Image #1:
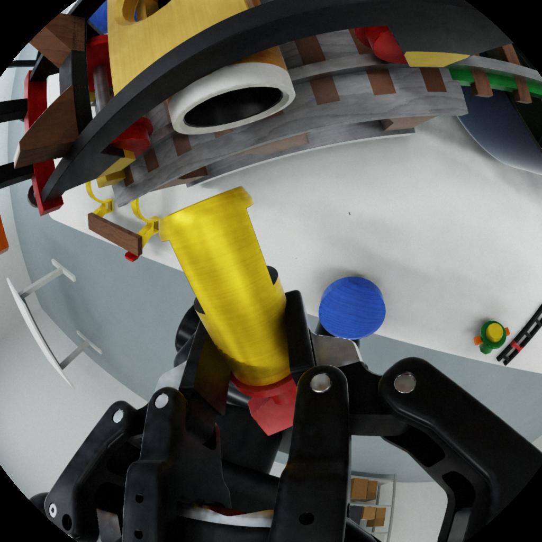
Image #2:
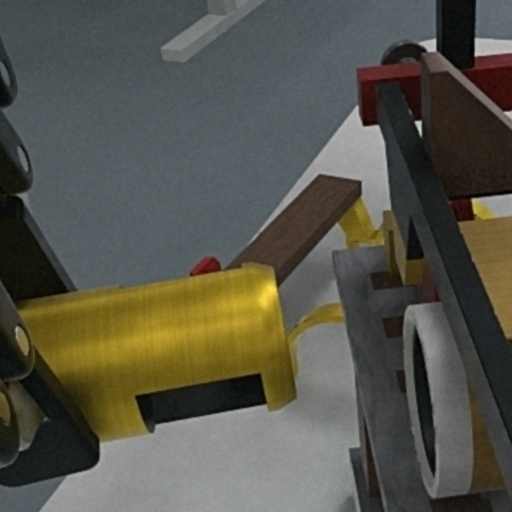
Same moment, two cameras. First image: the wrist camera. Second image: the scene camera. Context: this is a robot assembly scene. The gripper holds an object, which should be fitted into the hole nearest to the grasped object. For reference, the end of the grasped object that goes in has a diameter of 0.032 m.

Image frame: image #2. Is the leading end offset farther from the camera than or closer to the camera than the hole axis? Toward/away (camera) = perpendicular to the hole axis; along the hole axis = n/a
Farther
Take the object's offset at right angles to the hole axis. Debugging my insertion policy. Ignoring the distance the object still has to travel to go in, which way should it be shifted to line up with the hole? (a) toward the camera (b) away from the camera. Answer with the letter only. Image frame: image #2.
a
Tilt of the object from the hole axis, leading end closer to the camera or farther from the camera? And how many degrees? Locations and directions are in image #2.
1° farther
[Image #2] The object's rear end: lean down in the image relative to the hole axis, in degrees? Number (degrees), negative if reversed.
2
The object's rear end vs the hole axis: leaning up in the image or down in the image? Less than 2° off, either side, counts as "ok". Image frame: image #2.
Down
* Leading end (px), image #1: (199, 201)
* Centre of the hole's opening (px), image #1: (234, 111)
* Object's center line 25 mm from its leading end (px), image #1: (227, 270)
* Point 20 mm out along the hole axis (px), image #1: (250, 165)
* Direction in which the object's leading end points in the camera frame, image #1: [-0.31, -0.87, -0.39]
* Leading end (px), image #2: (285, 333)
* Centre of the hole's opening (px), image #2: (420, 401)
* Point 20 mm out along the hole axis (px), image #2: (327, 414)
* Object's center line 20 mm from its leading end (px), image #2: (192, 349)
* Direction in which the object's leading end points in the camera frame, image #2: [0.98, -0.18, 0.09]
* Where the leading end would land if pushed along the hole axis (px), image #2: (406, 316)
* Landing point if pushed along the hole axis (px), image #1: (177, 126)
